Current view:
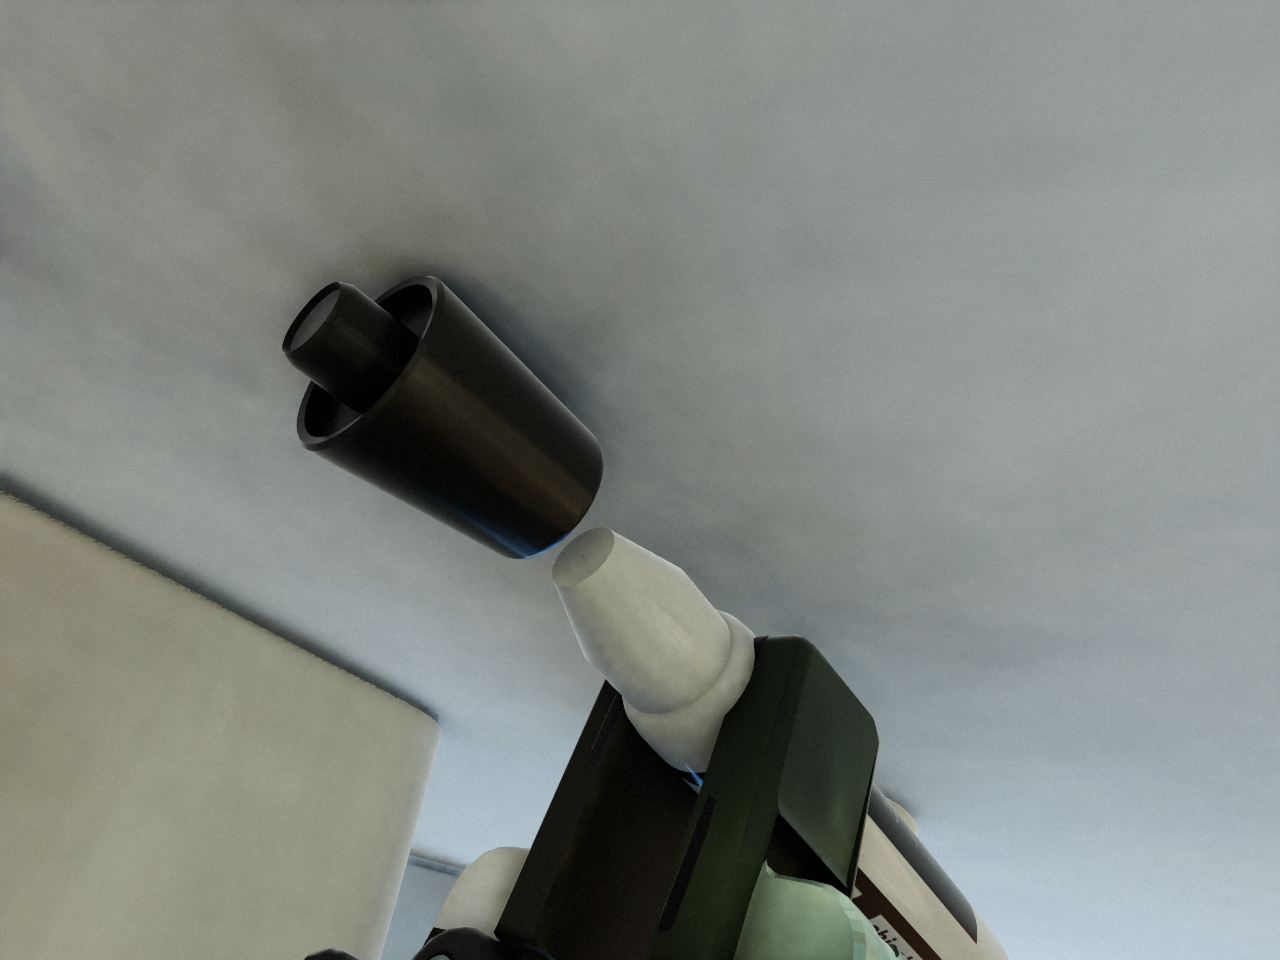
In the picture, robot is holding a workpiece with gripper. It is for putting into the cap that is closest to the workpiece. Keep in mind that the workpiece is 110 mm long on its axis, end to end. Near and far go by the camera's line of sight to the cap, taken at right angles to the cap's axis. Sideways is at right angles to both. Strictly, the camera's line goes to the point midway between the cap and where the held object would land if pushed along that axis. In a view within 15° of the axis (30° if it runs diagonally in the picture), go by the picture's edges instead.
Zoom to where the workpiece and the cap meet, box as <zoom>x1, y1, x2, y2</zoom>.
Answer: <zoom>330, 350, 800, 820</zoom>
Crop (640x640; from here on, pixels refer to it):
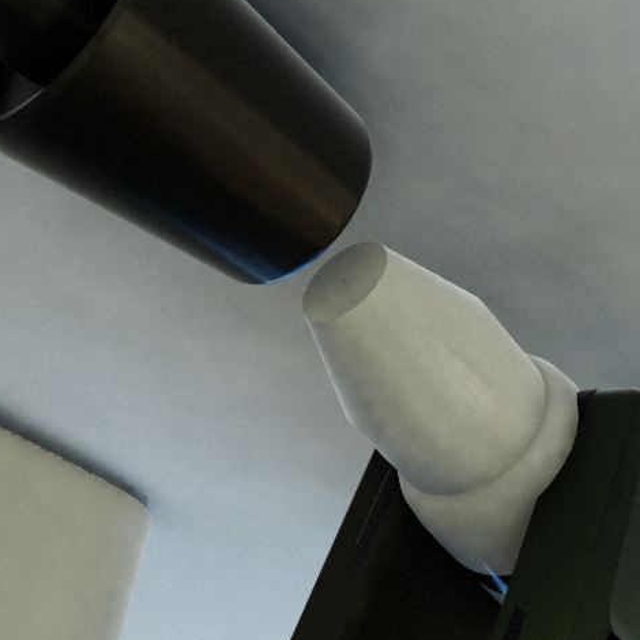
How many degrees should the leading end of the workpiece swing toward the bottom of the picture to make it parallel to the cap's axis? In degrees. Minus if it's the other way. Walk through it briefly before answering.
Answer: Leading end at (344, 280)
20 mm back along its center line: (479, 431)
If it were straight, that would be at (493, 387)
The difference has a component of 42.9 px toward the bottom of the picture
At about 11.7 px/mm, that's 42.9 / 11.7 = 3.7 mm
Its tail end leans asin(3.7 / 20) = 11° that way, so its leading end points toward the top of the picture
=> 11
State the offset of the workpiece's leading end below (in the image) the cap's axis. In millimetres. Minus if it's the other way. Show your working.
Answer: Leading end at (344, 280), cap at (296, 196)
Gap along the axis ≈ 6.1 mm
Pushed straight in, it lands at (290, 242)
Its miss has a component of 40.1 px toward the bottom of the picture
Scale that way ≈ 13.38 px/mm
Offset = 40.1 / 13.38 = 3.0 mm
=> 3.0
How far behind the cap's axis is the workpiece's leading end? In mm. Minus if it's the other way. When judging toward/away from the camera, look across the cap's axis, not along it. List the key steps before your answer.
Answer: Leading end at (344, 280), cap at (296, 196)
Gap along the axis ≈ 6.1 mm
Pushed straight in, it lands at (290, 242)
Its miss has a component of 22.2 px toward the viewer
Scale that way ≈ 7.37 px/mm
Offset = 22.2 / 7.37 = 3.0 mm
=> -3.0
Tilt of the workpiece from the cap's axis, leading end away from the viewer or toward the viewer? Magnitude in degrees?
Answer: Away, 6°
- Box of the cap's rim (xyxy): [226, 116, 369, 282]
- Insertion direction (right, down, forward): [-0.61, -0.52, -0.60]
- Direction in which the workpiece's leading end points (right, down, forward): [-0.54, -0.68, -0.49]
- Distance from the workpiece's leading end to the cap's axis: 4.2 mm
